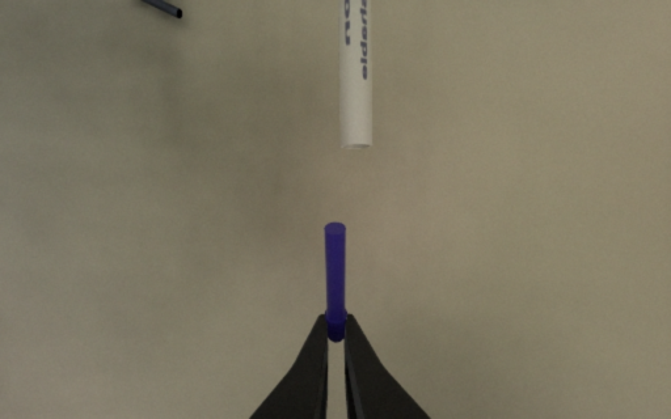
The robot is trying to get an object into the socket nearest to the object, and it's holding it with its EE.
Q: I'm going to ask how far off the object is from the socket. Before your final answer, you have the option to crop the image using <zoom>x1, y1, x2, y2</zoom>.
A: <zoom>230, 130, 470, 370</zoom>
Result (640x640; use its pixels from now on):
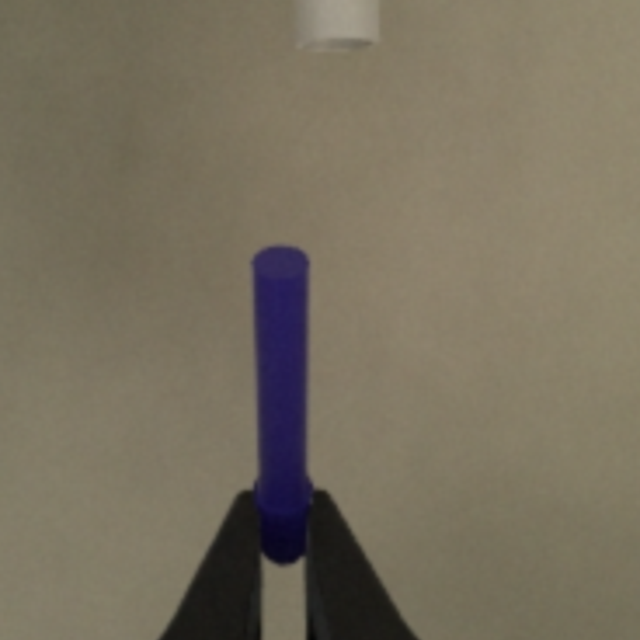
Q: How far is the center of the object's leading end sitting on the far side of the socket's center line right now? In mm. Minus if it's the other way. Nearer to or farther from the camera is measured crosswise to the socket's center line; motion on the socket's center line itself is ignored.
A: 2.6
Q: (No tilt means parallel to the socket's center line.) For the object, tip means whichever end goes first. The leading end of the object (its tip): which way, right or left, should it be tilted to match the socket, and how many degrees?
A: Left, 2°
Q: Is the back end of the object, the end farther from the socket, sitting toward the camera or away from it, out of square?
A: Away from it
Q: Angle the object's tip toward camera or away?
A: away
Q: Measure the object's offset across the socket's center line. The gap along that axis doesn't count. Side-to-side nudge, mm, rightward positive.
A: 6.1 mm
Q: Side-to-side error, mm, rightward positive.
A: -6.1 mm
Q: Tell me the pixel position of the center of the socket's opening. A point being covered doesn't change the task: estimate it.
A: (337, 44)
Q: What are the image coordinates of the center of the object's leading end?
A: (280, 261)
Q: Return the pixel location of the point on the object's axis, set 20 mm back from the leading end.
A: (282, 398)
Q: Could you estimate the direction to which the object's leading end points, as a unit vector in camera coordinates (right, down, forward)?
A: [-0.01, -0.85, -0.53]
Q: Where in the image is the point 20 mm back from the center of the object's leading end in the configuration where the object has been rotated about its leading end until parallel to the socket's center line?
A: (284, 449)
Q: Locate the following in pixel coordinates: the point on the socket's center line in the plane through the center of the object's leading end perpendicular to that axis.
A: (340, 264)
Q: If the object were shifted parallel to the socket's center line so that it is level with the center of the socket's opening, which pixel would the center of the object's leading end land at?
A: (276, 50)
